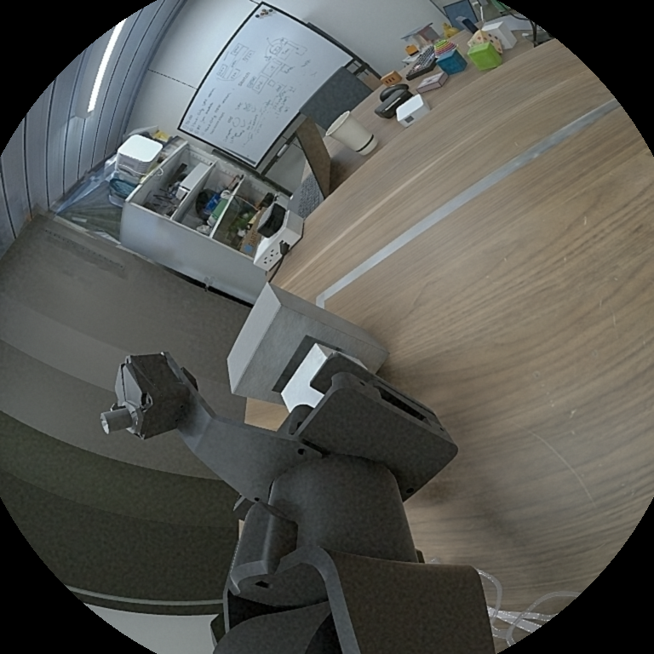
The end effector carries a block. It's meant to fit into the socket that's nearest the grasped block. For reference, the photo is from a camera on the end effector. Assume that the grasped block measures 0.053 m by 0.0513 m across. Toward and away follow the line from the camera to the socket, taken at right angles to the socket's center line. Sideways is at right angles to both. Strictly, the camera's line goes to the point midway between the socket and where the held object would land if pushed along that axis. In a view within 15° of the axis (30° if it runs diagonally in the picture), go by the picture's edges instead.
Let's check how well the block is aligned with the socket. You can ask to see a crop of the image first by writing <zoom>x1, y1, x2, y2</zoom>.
<zoom>250, 270, 420, 440</zoom>
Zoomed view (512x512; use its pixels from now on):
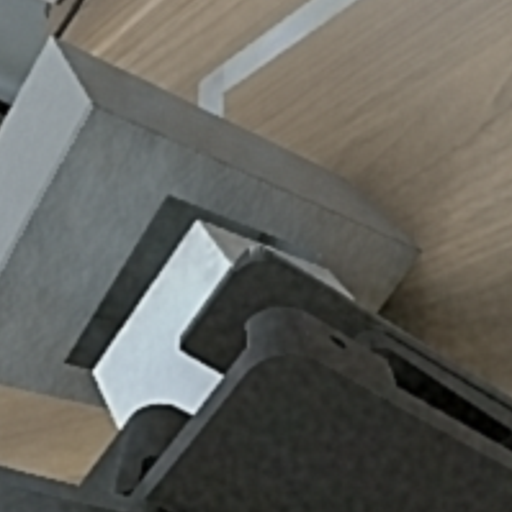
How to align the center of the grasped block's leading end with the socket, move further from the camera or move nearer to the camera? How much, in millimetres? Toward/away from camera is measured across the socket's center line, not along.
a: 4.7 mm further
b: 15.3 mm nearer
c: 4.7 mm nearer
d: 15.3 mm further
c
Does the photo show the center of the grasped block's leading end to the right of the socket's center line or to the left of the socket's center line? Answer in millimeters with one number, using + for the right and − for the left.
2.7
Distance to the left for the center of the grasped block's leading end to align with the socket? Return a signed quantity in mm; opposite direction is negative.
2.7
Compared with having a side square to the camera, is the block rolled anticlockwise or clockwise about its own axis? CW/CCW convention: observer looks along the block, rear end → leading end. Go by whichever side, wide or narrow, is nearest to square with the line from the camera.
Anticlockwise
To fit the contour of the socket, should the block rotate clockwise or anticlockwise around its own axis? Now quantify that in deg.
2° anticlockwise
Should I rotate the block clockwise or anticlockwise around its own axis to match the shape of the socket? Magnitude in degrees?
2° anticlockwise
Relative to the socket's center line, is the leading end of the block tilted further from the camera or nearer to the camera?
Nearer
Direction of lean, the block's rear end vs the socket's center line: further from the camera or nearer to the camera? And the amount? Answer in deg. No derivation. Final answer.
4° further
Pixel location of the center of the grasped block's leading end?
(213, 318)
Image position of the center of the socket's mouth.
(196, 309)
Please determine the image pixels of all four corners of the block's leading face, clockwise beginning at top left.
(196, 216), (327, 268), (226, 398), (90, 370)
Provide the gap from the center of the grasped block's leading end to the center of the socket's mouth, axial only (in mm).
2.0
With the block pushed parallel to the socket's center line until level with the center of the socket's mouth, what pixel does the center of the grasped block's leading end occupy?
(210, 314)
